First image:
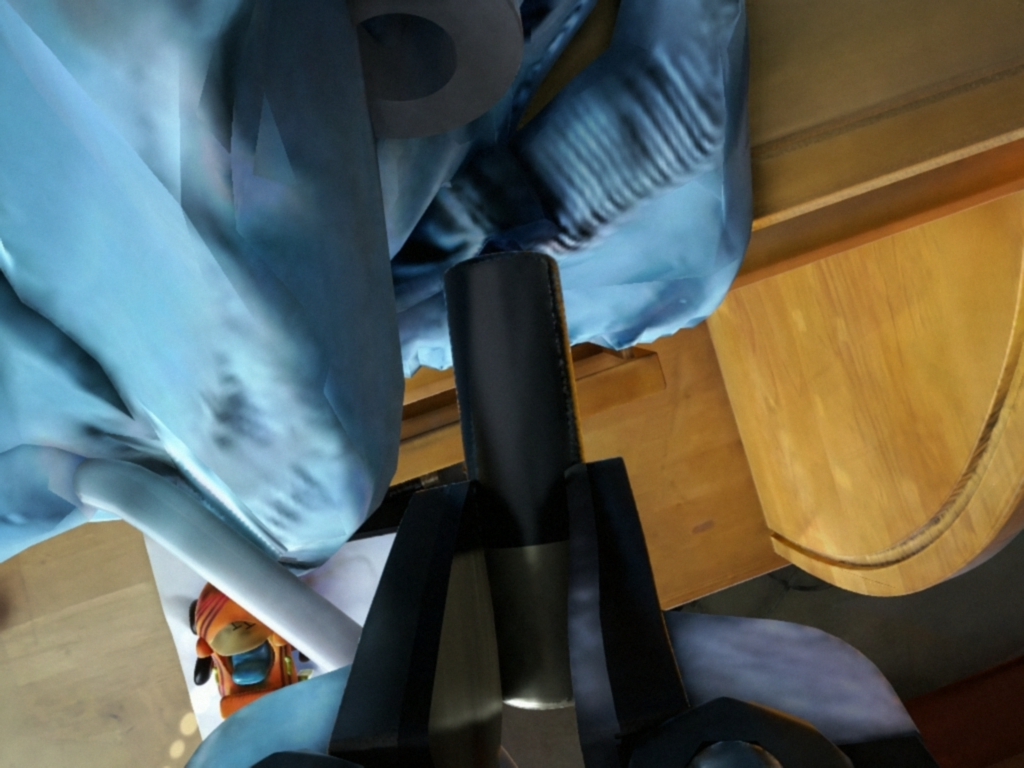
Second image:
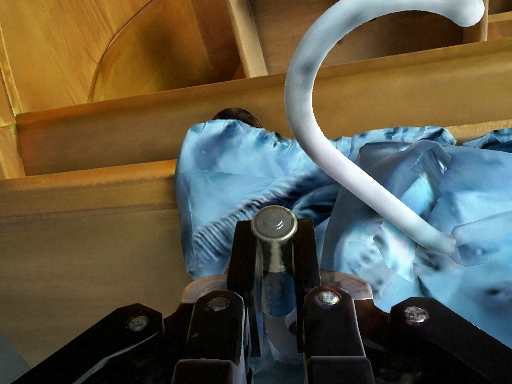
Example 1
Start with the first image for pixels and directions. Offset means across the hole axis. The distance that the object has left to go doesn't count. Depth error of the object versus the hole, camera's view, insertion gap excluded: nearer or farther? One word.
nearer
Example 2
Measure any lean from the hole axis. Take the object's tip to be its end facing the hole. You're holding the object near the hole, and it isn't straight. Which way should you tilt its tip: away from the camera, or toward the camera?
away
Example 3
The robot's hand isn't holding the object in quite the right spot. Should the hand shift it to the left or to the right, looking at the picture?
It should shift it to the left.
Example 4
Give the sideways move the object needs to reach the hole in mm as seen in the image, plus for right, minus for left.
-10 mm
